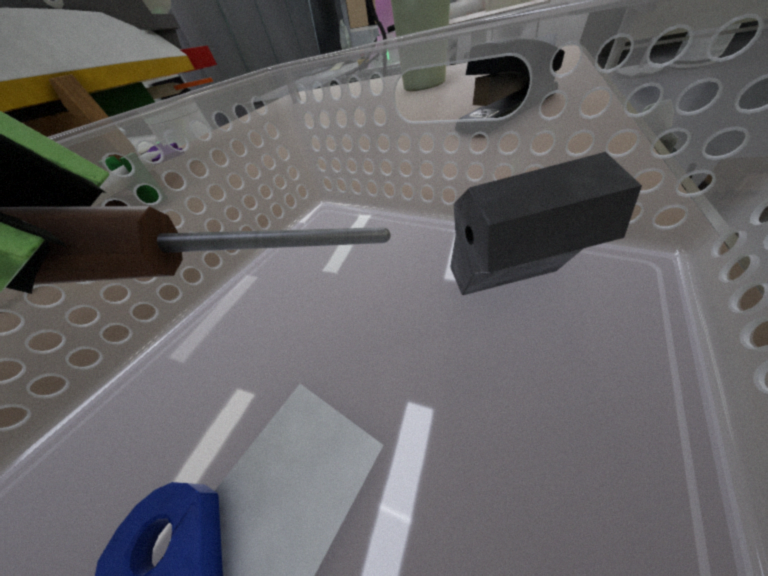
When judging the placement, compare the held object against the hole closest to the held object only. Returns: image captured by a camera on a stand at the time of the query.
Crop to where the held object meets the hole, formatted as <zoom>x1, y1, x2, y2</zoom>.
<zoom>290, 110, 550, 370</zoom>
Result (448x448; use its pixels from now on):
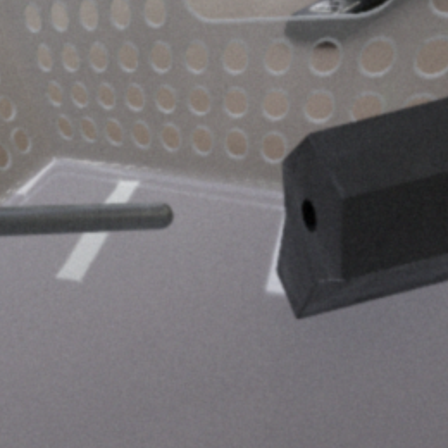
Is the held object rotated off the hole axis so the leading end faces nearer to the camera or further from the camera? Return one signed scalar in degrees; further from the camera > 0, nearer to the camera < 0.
13
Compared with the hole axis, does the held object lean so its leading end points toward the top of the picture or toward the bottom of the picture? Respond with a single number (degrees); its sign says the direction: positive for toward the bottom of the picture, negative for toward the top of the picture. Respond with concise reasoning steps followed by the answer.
Leading end at (172, 215)
20 mm back along its center line: (63, 219)
If it were straight, that would be at (69, 242)
The difference has a component of 22.3 px toward the top of the picture
At about 5.63 px/mm, that's 22.3 / 5.63 = 4.0 mm
Its tail end leans asin(4.0 / 20) = 12° that way, so its leading end points toward the bottom of the picture
Answer: 12
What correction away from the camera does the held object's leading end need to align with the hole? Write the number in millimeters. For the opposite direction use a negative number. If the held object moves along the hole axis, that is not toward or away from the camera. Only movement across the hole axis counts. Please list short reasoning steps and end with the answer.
Leading end at (172, 215), hole at (308, 215)
Gap along the axis ≈ 23.7 mm
Pushed straight in, it lands at (295, 183)
Its miss has a component of 7.1 px further from the camera
Scale that way ≈ 2.05 px/mm
Offset = 7.1 / 2.05 = 3.5 mm
Answer: -3.5
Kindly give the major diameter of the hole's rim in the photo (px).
34 px
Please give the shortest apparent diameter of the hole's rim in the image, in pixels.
13 px
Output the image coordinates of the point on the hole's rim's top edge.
(305, 198)
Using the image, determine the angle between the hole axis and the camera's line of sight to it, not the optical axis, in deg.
69°
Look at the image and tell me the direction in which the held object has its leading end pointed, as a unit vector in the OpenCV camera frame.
[0.97, -0.09, 0.23]
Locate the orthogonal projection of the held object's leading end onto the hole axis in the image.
(182, 248)
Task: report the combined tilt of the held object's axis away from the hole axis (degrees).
17°
